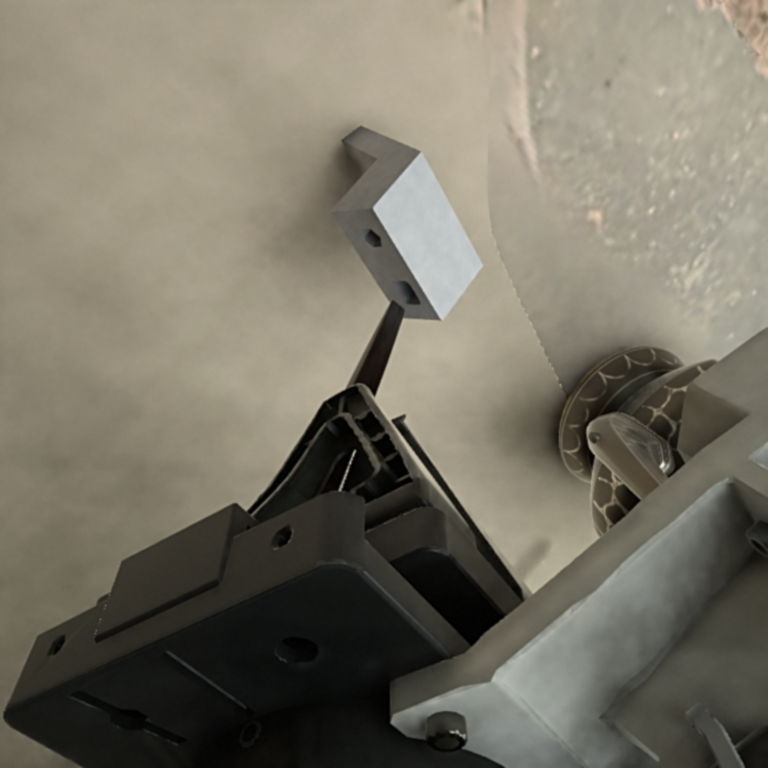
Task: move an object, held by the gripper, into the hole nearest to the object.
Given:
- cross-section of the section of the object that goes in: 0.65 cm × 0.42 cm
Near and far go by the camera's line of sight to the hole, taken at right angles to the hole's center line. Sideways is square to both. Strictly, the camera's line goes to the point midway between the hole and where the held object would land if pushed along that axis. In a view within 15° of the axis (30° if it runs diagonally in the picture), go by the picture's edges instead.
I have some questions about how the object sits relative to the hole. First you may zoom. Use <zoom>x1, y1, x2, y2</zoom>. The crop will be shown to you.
<zoom>310, 260, 440, 390</zoom>
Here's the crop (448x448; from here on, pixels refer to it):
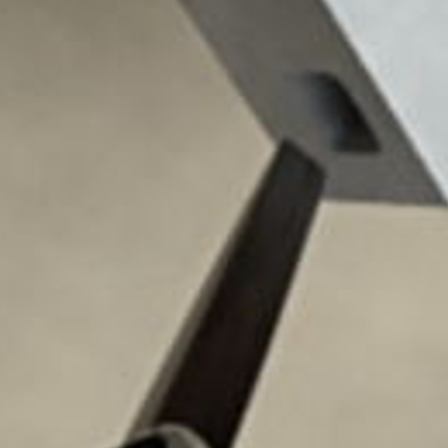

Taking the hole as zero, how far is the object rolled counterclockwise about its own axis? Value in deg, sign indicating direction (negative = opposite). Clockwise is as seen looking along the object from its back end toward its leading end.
21

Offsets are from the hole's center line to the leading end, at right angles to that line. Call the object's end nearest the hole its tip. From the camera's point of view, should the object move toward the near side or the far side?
Toward the near side.

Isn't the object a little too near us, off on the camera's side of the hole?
No

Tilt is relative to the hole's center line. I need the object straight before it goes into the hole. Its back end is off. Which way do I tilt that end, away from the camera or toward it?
Away from the camera.

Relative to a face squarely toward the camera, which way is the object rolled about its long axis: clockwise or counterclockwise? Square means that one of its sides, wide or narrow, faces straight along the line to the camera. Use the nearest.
clockwise

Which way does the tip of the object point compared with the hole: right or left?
Left
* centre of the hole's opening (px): (332, 113)
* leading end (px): (305, 155)
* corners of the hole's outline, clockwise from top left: (275, 71), (336, 71), (388, 155), (328, 152)
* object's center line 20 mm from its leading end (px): (235, 314)
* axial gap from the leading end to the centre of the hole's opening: 4 mm
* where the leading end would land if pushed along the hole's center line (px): (326, 128)
